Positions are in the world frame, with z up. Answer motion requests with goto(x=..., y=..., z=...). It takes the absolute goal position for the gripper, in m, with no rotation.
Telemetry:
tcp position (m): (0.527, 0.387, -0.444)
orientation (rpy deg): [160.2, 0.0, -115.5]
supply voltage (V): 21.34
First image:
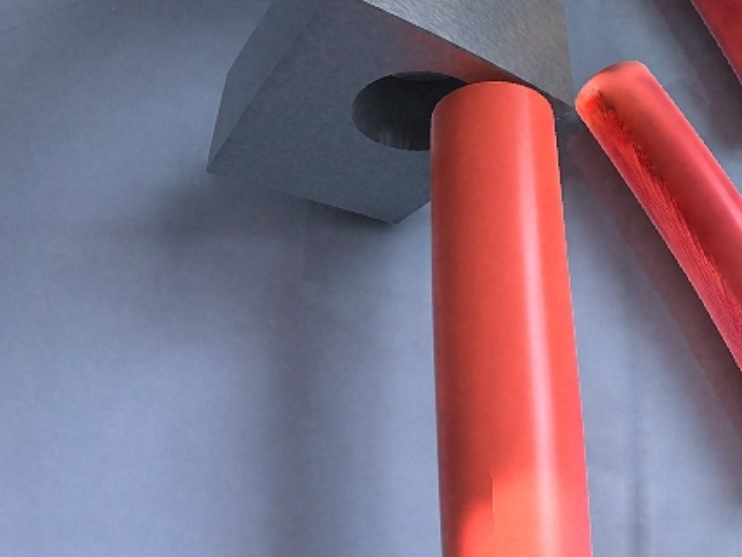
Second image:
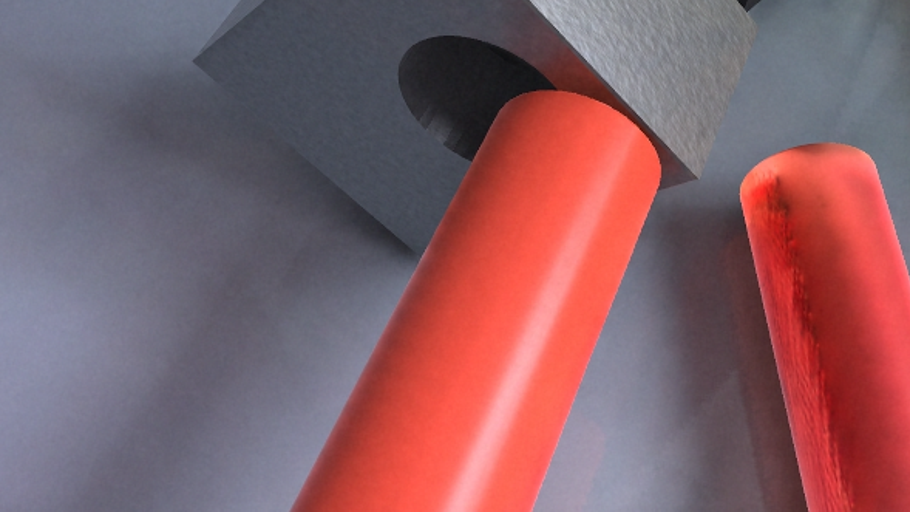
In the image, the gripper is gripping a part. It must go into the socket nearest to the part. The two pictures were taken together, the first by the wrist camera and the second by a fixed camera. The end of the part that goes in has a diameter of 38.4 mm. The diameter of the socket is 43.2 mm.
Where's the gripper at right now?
(0.527, 0.387, -0.444)

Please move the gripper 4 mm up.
goto(x=0.527, y=0.387, z=-0.440)
